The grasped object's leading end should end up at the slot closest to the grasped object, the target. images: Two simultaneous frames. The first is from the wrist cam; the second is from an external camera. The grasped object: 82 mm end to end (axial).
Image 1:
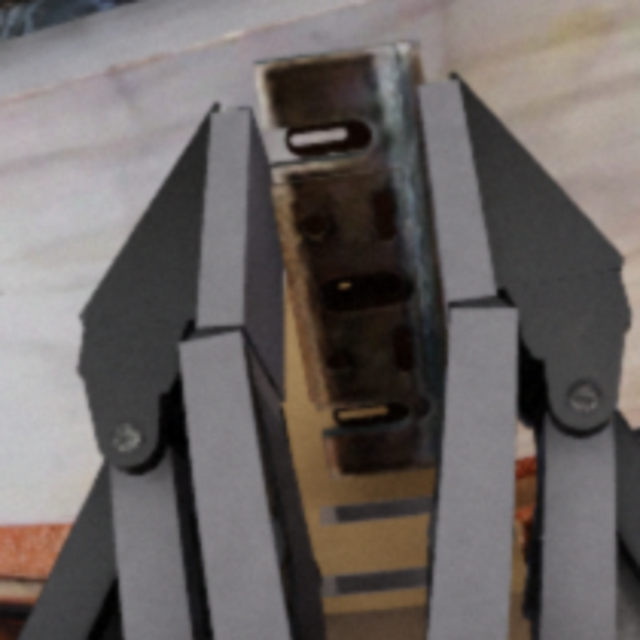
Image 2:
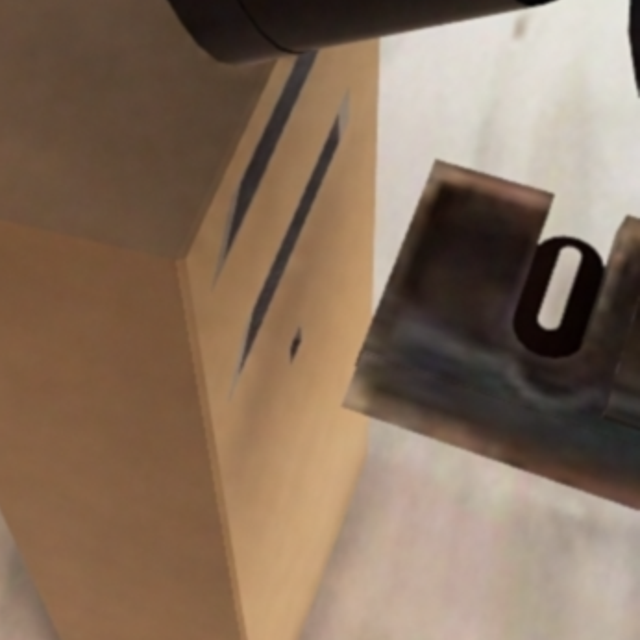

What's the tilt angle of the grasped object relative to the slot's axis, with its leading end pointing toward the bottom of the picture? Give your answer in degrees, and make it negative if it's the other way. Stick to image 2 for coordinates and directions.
-6
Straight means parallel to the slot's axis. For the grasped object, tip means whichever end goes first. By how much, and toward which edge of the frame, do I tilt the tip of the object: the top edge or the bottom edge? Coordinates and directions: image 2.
6° toward the bottom edge
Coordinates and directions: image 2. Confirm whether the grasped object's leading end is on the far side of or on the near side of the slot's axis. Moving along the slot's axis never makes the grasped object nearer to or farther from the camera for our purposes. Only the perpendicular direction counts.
far side
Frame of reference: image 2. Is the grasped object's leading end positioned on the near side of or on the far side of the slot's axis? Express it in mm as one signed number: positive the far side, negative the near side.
2.6
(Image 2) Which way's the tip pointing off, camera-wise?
Toward the camera.
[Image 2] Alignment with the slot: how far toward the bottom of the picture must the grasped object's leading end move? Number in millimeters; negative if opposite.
-1.4
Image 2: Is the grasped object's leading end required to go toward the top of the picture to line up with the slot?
yes
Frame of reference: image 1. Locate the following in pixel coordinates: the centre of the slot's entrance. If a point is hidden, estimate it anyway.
(406, 507)
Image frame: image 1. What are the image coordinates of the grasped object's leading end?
(399, 468)
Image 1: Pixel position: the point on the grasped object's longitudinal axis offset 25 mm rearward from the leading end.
(384, 362)
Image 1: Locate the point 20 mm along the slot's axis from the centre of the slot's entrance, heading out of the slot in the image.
(396, 441)
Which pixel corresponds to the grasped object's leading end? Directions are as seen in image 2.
(388, 278)
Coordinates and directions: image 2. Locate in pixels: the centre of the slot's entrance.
(290, 240)
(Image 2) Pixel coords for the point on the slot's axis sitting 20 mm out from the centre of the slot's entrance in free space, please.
(521, 291)
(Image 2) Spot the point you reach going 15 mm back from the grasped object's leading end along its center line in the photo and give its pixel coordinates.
(559, 334)
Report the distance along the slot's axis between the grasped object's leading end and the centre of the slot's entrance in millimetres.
8.8 mm
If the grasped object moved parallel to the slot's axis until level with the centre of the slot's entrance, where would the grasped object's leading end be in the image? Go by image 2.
(292, 256)
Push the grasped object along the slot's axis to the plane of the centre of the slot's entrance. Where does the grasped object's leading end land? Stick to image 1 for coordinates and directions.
(403, 496)
